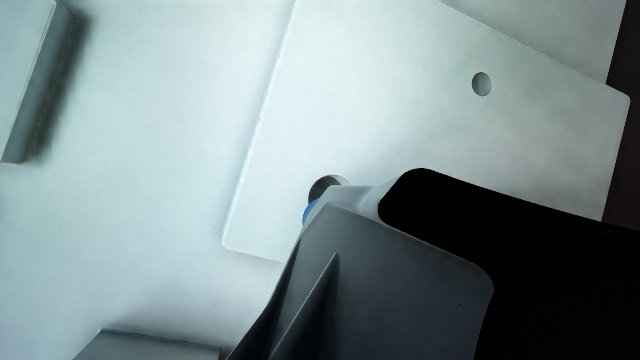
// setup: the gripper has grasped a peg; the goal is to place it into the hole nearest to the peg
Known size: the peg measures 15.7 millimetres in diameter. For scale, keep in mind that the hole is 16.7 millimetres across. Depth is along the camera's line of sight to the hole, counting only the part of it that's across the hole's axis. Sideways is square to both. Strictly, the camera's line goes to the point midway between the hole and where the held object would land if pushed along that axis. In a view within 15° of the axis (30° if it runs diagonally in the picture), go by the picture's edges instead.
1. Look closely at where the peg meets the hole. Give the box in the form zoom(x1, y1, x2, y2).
zoom(240, 140, 390, 290)
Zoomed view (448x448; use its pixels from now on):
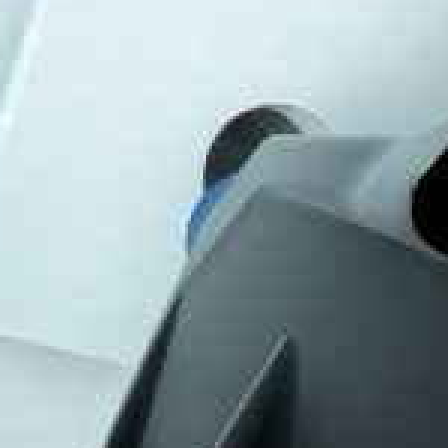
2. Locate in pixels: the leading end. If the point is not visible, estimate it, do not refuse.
(254, 240)
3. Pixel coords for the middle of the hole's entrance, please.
(277, 178)
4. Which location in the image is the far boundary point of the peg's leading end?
(315, 267)
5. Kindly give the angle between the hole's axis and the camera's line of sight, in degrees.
16
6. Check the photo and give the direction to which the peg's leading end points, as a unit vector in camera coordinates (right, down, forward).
[-0.25, 0.05, 0.97]
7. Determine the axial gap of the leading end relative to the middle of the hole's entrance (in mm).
1.2
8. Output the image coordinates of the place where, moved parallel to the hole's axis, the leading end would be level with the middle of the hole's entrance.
(252, 238)
